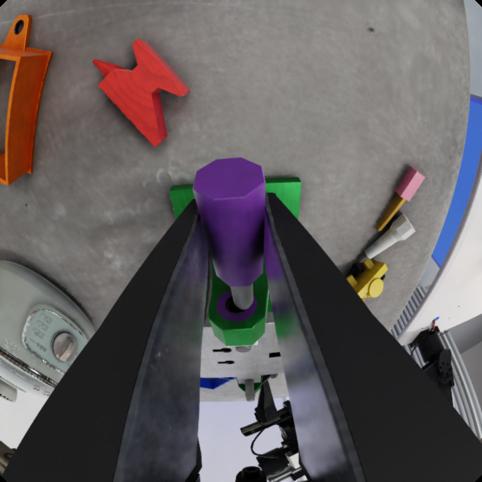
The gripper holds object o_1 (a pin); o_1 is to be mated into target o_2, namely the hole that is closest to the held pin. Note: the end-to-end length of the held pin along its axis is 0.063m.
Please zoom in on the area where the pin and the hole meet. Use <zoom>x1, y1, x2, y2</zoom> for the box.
<zoom>170, 230, 280, 340</zoom>
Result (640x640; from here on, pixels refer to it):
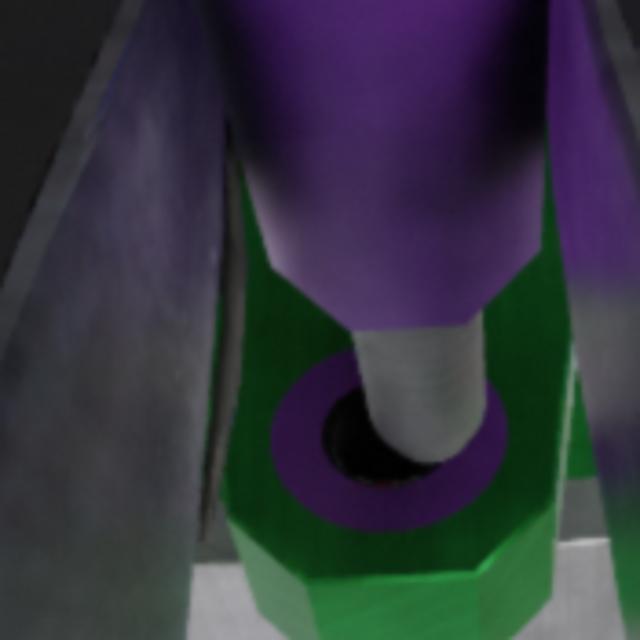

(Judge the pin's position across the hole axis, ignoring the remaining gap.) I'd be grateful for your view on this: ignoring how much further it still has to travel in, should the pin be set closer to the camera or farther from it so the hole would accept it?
farther

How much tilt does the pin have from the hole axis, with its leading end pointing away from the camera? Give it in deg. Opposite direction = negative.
13.5

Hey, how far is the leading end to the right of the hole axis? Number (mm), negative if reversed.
3.0

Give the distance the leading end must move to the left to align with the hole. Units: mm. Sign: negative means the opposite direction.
3.0
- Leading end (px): (429, 426)
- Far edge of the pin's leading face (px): (423, 385)
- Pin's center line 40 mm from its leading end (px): (389, 91)
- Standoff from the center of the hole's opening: 4.7 mm
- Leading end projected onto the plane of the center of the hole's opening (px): (434, 462)
